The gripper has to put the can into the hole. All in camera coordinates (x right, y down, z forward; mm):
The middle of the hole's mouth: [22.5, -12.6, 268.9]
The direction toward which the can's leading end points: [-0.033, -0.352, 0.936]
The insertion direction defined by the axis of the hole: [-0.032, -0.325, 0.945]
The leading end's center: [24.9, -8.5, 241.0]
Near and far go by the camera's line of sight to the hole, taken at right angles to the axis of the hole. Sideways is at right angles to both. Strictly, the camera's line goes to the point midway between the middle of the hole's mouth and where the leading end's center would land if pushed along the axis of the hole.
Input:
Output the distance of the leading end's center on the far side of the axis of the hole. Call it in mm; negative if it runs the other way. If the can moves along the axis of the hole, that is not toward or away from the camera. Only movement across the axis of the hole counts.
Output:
-4.1
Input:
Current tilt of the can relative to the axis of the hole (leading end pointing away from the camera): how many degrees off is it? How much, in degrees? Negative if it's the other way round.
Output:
-1
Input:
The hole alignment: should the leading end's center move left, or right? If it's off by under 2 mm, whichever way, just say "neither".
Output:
Left
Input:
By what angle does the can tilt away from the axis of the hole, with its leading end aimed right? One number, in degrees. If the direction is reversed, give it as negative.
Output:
1
